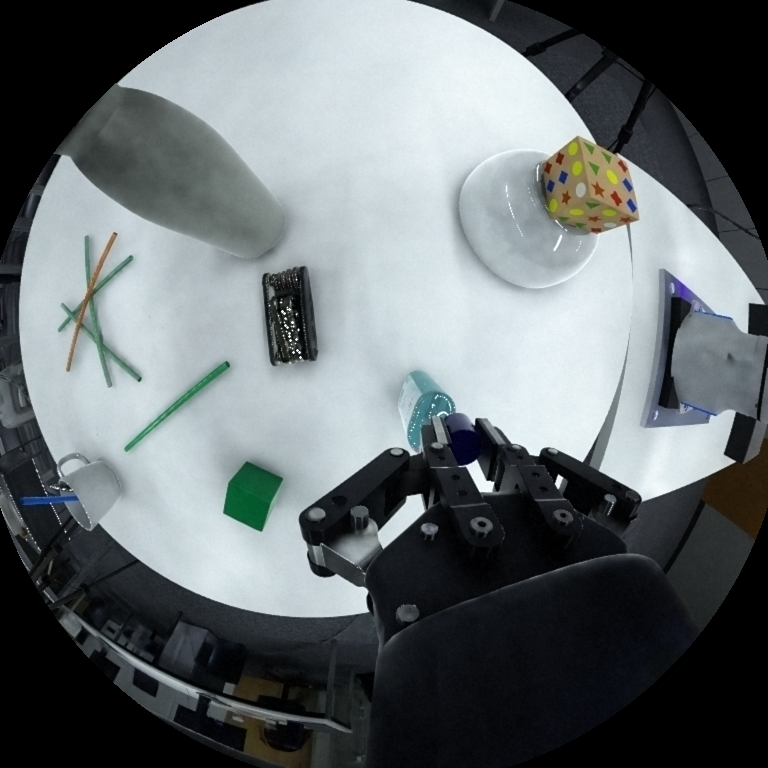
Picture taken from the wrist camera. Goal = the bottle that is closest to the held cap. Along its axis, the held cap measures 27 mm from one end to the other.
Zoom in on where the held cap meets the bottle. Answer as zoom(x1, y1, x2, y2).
zoom(390, 340, 490, 440)
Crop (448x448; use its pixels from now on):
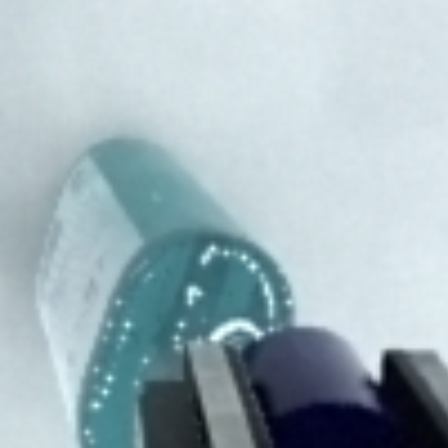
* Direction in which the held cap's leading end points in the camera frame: [0.09, -0.27, 0.96]
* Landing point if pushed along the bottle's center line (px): [260, 349]

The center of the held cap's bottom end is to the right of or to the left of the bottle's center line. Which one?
Right

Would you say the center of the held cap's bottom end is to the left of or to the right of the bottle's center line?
Right
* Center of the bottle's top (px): [191, 388]
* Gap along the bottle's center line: 20 mm
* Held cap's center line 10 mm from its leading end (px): [306, 428]

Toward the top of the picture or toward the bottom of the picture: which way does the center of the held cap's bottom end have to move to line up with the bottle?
Down
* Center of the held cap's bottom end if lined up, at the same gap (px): [218, 440]
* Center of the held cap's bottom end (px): [295, 397]
